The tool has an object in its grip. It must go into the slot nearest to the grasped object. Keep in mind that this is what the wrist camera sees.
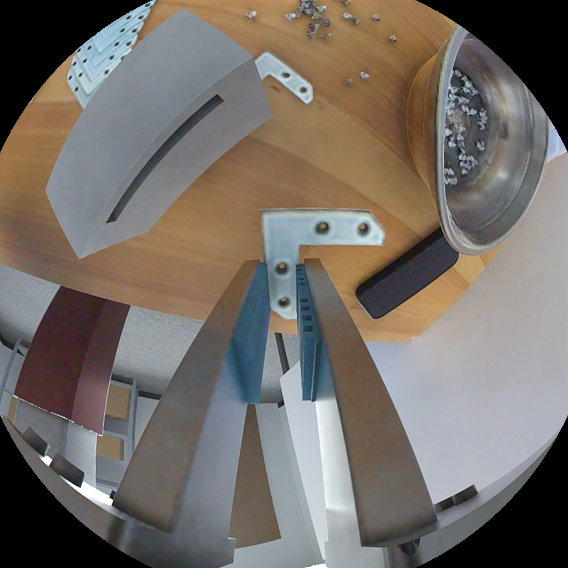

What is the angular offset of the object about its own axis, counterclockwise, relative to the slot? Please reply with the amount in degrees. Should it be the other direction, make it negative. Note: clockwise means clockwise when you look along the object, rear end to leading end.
1
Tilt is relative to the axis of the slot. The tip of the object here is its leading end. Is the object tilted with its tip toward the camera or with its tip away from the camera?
It's tilted 2° with its tip toward the camera.
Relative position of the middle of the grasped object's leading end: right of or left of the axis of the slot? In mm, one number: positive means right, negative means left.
17.4
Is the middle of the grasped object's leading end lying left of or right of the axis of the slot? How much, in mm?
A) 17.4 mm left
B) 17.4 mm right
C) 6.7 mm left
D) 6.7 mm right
B
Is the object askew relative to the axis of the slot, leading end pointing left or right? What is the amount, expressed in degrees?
Left, 11°
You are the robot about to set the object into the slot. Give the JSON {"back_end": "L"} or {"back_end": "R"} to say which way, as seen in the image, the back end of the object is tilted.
{"back_end": "R"}
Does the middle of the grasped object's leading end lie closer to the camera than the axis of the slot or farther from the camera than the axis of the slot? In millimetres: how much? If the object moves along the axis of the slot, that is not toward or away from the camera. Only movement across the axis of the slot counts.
Farther, 15.2 mm
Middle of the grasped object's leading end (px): [260, 209]
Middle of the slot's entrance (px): [152, 162]
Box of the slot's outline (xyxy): [105, 93, 224, 224]
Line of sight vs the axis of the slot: 60°
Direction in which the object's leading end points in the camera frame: [-0.73, -0.61, -0.30]
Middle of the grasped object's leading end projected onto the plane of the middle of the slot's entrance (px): [208, 144]
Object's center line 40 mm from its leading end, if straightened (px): [324, 296]
